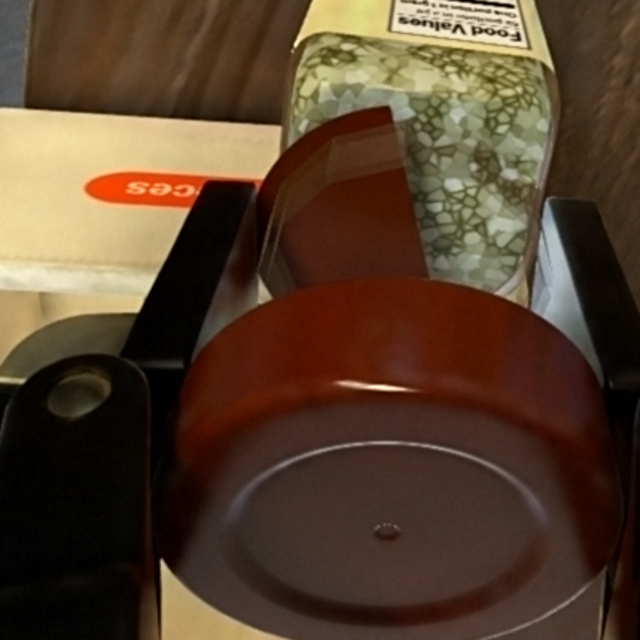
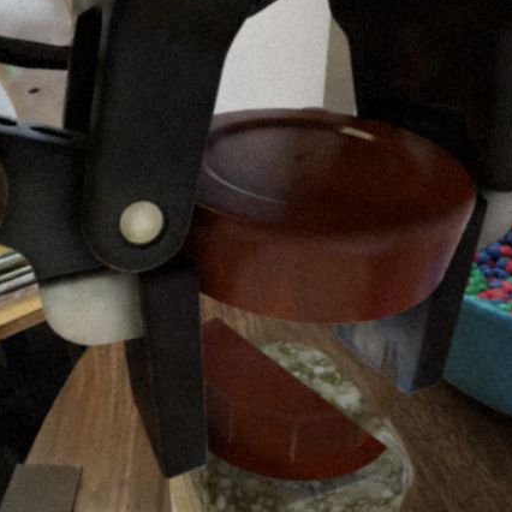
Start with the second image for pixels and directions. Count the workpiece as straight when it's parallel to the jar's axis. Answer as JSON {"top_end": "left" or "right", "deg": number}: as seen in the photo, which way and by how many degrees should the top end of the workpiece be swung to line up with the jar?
{"top_end": "left", "deg": 5}

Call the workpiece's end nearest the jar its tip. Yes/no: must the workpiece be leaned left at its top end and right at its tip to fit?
yes

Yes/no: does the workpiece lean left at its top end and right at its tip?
no

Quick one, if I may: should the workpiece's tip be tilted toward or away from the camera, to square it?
Toward

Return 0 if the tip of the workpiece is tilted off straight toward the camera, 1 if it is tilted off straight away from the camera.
1
